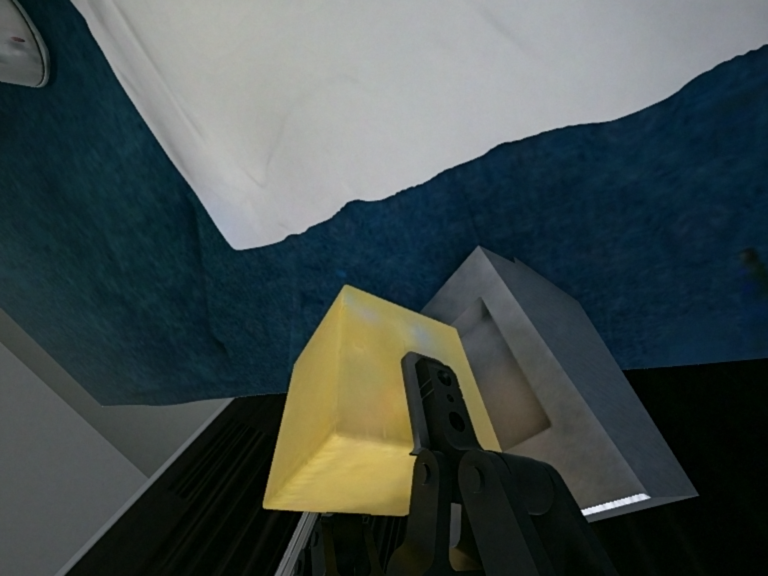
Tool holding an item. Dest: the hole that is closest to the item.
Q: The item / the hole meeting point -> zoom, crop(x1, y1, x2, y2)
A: crop(240, 156, 660, 576)
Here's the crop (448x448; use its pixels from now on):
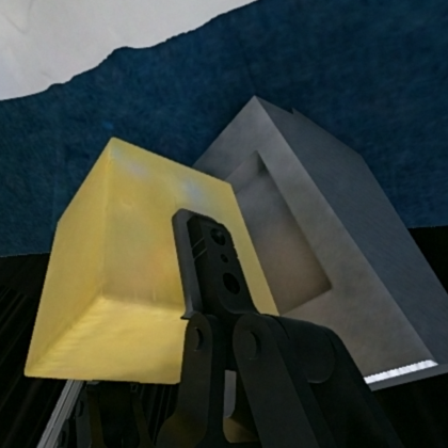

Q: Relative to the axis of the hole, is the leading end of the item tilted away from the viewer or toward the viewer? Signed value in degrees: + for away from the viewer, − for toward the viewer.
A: -1

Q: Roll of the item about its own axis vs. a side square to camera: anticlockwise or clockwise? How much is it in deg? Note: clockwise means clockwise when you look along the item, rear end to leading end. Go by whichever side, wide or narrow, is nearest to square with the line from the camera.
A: Anticlockwise, 33°

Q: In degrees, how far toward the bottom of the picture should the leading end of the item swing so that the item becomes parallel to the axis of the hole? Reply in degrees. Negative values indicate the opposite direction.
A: -5

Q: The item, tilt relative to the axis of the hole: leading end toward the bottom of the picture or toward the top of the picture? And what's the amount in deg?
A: Down, 5°

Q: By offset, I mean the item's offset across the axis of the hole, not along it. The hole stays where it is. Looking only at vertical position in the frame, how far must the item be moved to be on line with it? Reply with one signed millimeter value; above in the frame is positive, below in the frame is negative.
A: +18.2 mm

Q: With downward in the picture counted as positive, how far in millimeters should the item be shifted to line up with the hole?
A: -18.2 mm
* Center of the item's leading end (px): (205,277)
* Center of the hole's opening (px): (235,245)
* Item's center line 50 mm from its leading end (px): (115,256)
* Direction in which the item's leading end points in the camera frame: [0.85, 0.37, 0.37]
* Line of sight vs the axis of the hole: 46°
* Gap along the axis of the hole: 15.8 mm
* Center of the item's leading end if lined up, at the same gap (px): (212,240)
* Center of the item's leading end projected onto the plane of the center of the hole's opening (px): (229,280)
